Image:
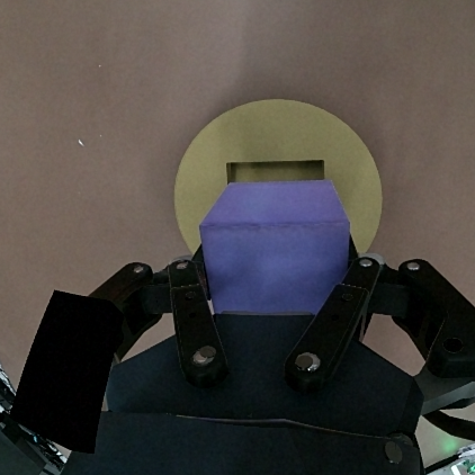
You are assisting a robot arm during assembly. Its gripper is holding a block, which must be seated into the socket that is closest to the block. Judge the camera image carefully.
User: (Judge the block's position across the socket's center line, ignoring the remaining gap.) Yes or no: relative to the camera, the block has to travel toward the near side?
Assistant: Yes
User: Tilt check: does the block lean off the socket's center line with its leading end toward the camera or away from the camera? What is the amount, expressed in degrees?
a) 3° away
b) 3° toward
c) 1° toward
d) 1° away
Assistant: b
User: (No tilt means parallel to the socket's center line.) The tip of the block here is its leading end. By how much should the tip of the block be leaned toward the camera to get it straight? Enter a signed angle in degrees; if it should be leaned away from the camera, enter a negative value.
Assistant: -3°
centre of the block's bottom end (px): (281, 228)
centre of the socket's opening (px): (276, 209)
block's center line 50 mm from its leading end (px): (277, 274)
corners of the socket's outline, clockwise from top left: (226, 162), (324, 159), (323, 251), (232, 252)
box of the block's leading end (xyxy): [228, 179, 331, 269]
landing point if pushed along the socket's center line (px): (282, 216)
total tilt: 3°
